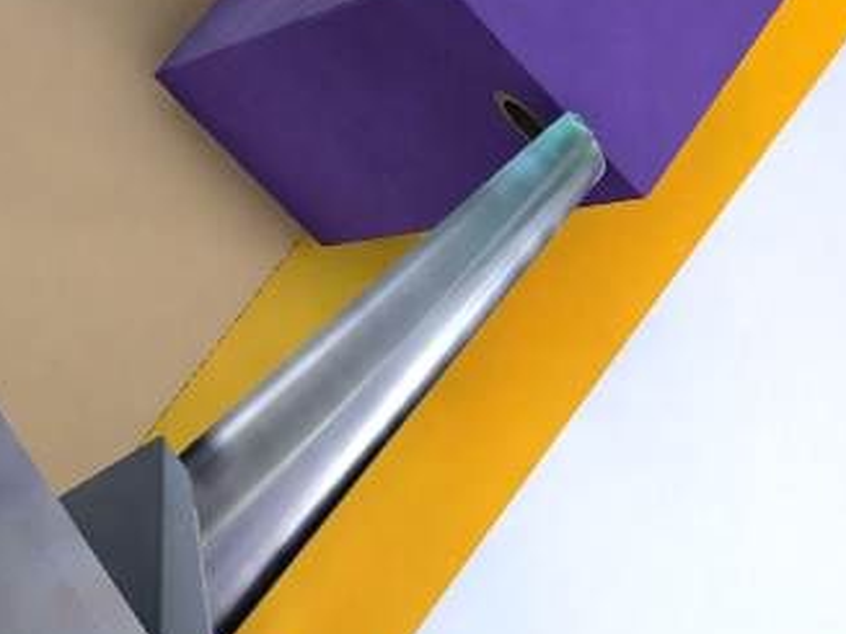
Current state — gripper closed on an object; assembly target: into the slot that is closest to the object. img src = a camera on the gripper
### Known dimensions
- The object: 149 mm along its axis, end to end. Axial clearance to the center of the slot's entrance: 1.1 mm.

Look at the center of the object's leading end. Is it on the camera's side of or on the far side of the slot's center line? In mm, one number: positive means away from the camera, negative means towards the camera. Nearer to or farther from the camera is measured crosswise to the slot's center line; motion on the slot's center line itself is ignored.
-8.4
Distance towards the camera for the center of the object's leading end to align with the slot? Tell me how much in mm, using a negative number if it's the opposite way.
-8.4
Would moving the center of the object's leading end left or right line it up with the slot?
left
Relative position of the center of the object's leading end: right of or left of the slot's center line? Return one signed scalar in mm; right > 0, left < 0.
4.2
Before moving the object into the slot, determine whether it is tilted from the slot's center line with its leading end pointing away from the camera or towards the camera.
away
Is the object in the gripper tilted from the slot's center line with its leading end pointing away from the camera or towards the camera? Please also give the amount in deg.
19 degrees away
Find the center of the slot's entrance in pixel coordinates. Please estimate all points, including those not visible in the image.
(540, 138)
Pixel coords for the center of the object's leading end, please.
(589, 137)
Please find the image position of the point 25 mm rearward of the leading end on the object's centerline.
(470, 263)
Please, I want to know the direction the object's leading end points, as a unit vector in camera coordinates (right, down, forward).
[0.58, -0.52, 0.63]
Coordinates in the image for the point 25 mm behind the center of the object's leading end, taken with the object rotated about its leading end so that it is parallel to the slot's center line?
(463, 313)
